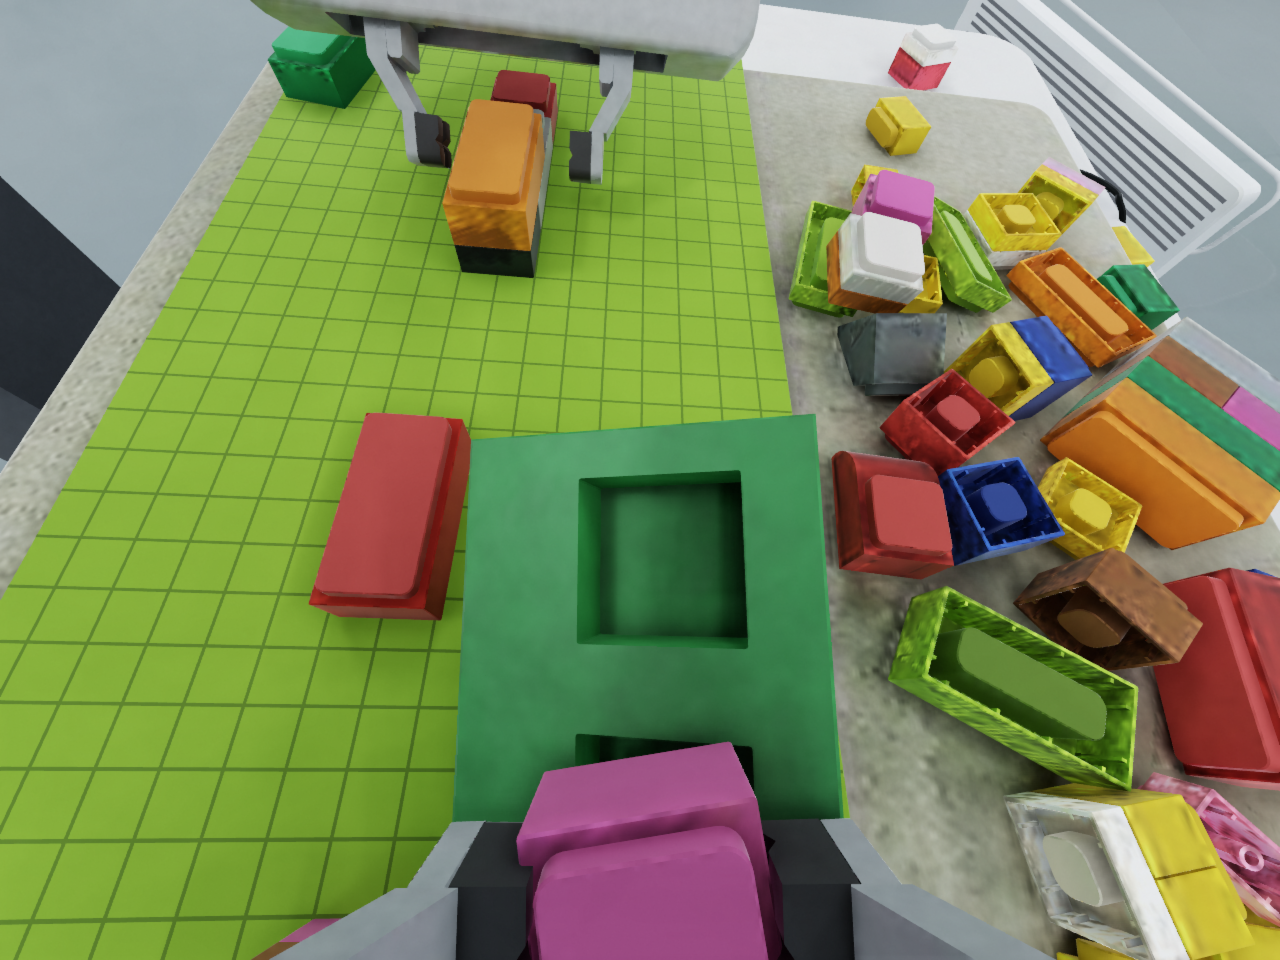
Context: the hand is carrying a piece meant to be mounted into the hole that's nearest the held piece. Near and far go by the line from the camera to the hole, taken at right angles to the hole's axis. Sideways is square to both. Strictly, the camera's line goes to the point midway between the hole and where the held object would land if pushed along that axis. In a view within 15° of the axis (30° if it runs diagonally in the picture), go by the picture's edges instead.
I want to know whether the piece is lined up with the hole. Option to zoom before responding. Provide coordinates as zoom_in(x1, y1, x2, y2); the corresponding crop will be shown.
zoom_in(420, 560, 820, 960)
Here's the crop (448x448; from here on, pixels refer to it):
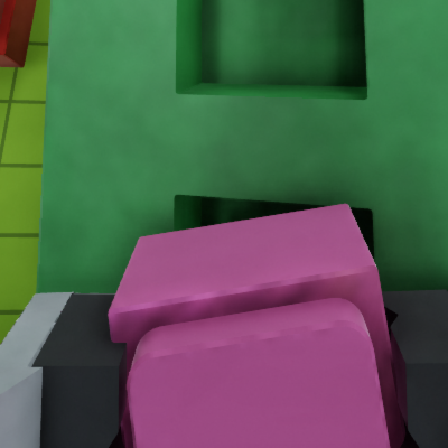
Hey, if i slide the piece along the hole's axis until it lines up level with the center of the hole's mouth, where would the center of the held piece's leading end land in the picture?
(268, 311)
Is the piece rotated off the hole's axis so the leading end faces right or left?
left
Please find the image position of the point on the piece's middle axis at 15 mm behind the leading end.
(263, 411)
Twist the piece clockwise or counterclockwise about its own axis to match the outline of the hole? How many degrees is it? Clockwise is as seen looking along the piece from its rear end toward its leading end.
clockwise, 8.0°
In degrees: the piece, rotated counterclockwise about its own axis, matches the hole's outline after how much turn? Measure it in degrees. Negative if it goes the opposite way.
-8.0
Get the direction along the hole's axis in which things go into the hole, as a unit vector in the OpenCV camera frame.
[0.24, 0.16, 0.96]
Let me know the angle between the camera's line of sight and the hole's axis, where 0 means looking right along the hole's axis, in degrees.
28.4°
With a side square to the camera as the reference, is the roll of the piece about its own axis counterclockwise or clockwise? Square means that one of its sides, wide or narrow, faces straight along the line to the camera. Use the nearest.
counterclockwise
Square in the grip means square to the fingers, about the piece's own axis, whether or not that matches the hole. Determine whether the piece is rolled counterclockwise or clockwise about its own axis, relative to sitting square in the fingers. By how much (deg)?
counterclockwise, 8.4°
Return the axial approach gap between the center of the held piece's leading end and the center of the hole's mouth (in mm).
6.0 mm
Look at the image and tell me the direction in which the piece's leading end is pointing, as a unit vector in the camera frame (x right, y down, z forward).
[0.00, 0.12, 0.99]
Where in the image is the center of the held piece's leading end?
(260, 333)
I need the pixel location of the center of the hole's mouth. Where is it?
(270, 312)
